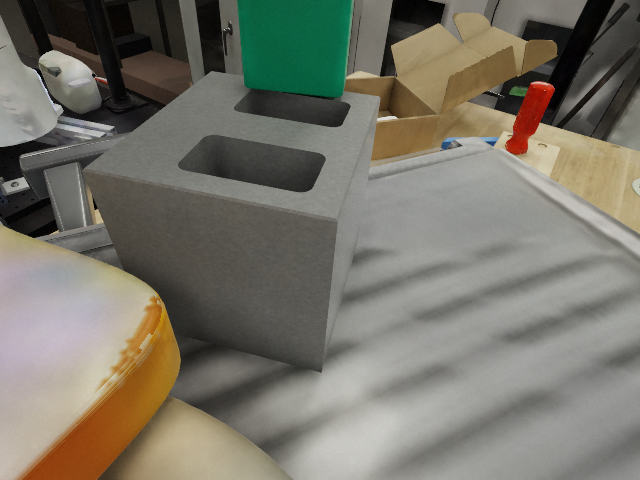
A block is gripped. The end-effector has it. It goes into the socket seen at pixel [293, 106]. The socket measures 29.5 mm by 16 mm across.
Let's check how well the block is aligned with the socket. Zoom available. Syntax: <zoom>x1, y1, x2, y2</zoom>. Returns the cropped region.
<zoom>210, 0, 400, 190</zoom>
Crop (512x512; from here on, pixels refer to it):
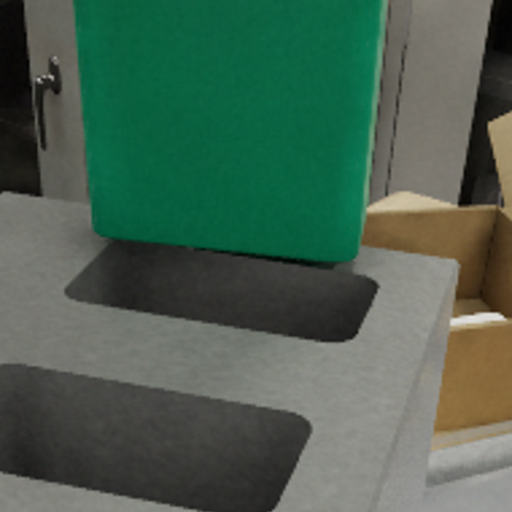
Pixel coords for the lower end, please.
[233, 222]
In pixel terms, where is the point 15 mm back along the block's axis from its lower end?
[234, 74]
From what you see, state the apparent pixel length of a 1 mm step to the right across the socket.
10.0
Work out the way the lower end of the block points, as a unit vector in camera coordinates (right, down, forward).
[-0.05, 0.71, 0.71]
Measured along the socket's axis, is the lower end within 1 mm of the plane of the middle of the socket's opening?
yes
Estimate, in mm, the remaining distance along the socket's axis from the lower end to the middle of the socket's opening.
1 mm
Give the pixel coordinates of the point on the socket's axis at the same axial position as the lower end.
[224, 279]
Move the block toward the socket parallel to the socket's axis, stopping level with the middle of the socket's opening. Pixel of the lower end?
[232, 230]
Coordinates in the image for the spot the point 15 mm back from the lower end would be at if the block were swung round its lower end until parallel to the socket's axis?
[234, 72]
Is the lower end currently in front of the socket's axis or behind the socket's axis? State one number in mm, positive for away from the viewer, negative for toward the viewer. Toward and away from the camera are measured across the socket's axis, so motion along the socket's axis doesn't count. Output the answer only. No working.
15
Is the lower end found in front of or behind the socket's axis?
behind
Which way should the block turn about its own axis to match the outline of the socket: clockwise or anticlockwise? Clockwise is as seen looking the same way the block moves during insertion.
clockwise
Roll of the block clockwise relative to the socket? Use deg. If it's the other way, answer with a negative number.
-7
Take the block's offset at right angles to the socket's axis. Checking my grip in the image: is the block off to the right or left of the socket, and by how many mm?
Right, 1 mm
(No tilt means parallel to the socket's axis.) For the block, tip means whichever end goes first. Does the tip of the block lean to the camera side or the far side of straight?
It leans to the far side, by 2°.
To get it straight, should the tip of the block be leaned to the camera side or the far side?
Lean it 2° to the camera side.
